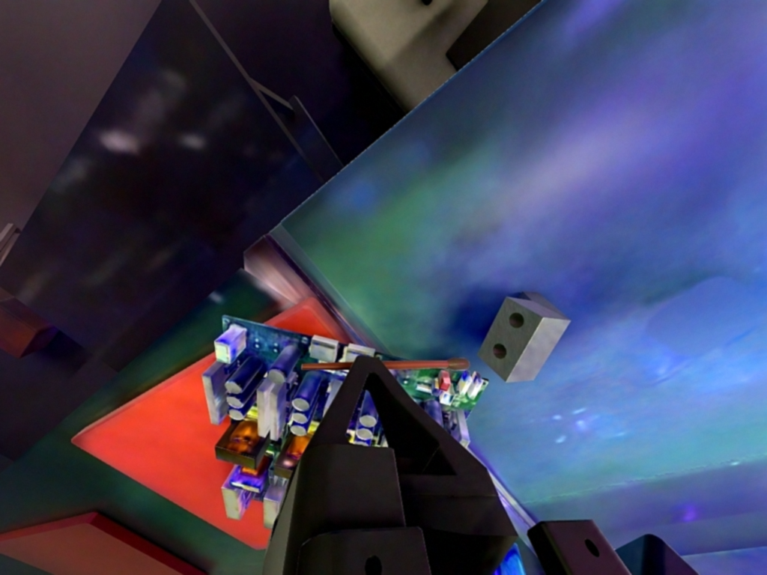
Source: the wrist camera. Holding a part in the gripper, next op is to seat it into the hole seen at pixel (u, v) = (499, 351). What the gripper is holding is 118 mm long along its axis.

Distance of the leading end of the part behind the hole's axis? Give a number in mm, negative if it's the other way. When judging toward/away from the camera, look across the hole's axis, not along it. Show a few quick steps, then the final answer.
Leading end at (467, 363), hole at (499, 351)
Gap along the axis ≈ 32.4 mm
Pushed straight in, it lands at (496, 363)
Its miss has a component of 4.7 px away from the viewer
Scale that way ≈ 1.09 px/mm
Offset = 4.7 / 1.09 = 4.3 mm
=> +4.3
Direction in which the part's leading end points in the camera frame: [0.89, 0.13, 0.44]
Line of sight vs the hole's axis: 37°
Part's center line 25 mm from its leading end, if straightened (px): (441, 364)
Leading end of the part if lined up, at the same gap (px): (470, 351)
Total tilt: 1°
